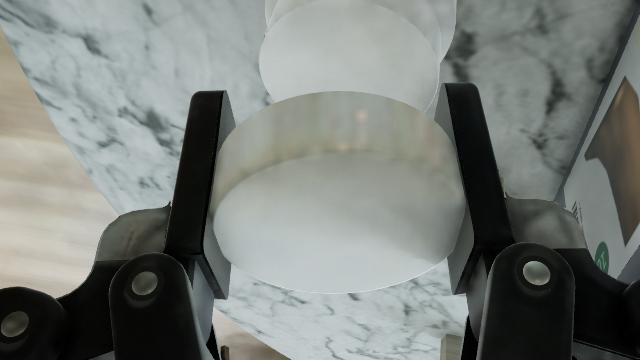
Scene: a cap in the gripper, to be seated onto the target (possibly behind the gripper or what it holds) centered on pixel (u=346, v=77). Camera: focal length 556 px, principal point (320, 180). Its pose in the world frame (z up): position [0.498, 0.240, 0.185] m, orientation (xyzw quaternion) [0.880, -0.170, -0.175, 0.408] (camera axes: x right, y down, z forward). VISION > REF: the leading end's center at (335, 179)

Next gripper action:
Tilt the cap's back end 10.2° left, pivoting on its leading end. Shift the cap 2.1 mm left. Then slide it straight on.

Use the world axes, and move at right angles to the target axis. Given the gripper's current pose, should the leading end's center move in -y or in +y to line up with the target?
+y

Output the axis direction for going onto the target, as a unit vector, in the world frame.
[0.00, 0.00, -1.00]

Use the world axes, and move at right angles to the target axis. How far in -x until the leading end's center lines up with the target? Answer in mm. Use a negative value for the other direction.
+1.0
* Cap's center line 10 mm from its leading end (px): (337, 222)
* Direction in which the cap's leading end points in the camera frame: [-0.01, -0.78, 0.63]
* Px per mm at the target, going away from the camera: 3.4

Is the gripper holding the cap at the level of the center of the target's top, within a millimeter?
No
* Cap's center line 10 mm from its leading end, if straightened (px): (327, 221)
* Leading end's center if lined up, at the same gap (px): (326, 173)
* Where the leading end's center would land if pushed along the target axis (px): (354, 83)
